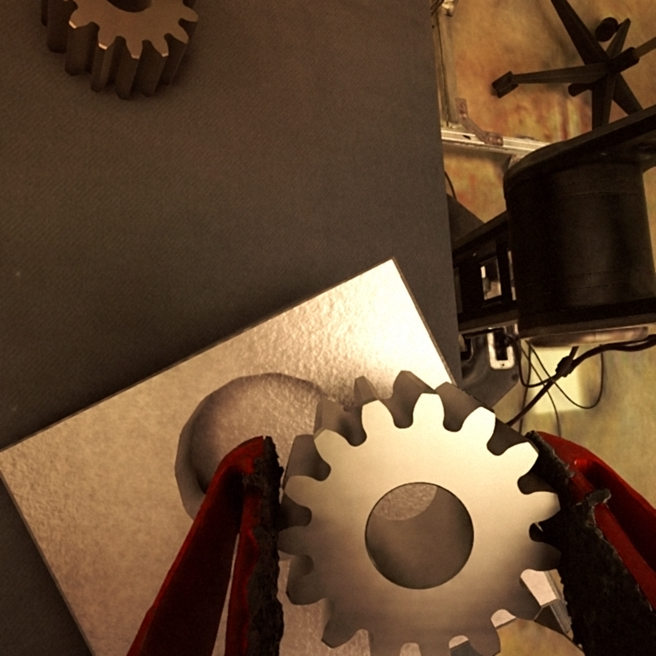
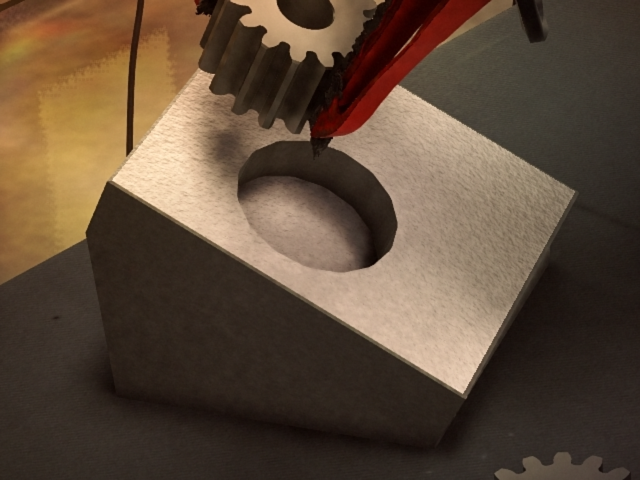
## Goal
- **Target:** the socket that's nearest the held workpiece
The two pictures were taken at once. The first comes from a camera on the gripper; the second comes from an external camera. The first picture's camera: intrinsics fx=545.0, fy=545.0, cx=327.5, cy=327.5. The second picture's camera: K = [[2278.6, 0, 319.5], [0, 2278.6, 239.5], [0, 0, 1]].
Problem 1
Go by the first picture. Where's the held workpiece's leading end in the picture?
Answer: (397, 480)

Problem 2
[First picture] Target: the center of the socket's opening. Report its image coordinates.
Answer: (269, 467)

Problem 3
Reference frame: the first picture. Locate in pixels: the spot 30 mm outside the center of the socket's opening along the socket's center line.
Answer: (250, 515)

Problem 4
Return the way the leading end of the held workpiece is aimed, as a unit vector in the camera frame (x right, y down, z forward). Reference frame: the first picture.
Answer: [0.00, -0.04, 1.00]

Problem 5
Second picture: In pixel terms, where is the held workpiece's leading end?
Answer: (274, 74)

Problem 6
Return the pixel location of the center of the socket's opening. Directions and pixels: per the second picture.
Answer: (317, 204)

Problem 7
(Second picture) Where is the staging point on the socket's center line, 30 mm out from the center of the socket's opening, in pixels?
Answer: (356, 131)

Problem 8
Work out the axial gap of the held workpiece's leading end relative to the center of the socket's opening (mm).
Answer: 25.4

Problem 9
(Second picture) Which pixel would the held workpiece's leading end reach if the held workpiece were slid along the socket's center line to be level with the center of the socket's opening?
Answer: (244, 137)

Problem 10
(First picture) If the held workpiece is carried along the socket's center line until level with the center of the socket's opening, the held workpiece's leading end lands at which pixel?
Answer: (384, 446)

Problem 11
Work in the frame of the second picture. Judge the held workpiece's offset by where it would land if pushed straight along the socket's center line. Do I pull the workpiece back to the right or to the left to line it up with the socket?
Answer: right

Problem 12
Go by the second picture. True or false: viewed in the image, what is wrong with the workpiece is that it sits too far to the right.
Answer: False

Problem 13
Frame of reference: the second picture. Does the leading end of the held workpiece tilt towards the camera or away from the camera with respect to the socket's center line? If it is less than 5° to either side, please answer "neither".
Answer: neither

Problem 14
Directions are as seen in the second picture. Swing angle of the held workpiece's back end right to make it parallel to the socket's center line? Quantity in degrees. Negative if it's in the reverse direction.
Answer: 0.3

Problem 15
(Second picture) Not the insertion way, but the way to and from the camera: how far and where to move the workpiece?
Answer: 10.3 mm closer to the camera

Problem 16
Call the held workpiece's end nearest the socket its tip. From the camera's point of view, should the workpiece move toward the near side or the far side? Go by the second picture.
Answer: Toward the near side.
